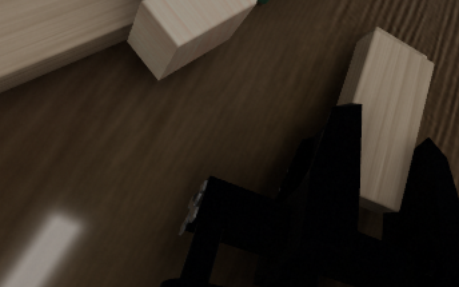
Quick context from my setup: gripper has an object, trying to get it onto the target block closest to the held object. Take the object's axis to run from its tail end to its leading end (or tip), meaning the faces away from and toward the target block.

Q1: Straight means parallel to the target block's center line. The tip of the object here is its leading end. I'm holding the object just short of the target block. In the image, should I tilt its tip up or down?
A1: Down
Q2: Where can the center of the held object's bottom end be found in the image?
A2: (366, 124)
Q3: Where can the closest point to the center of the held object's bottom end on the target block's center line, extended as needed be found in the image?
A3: (395, 94)
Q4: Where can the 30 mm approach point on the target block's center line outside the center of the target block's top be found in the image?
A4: (437, 72)
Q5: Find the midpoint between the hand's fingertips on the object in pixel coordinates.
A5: (374, 140)
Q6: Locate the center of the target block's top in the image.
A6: (389, 98)
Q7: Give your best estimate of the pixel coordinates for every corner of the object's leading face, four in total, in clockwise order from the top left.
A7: (356, 40), (414, 73), (377, 214), (309, 186)
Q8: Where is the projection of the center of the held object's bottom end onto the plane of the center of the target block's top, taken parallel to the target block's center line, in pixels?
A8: (360, 127)
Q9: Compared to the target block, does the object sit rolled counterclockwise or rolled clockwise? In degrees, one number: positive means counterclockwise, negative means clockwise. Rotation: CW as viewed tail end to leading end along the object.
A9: 1
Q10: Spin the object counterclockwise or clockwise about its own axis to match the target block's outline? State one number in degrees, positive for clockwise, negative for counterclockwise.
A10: 1
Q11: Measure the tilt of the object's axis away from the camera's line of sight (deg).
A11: 33
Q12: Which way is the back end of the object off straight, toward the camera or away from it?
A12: Toward the camera, by 3°.
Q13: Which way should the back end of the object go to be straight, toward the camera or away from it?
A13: Away from the camera, by 3°.
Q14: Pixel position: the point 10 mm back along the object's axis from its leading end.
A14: (381, 118)
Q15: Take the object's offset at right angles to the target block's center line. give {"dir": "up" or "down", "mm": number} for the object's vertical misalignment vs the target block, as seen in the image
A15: {"dir": "down", "mm": 4.9}
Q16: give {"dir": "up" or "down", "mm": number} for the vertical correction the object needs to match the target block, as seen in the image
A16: {"dir": "up", "mm": 4.9}
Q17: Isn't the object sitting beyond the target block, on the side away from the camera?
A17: No
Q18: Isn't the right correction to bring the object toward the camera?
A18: No
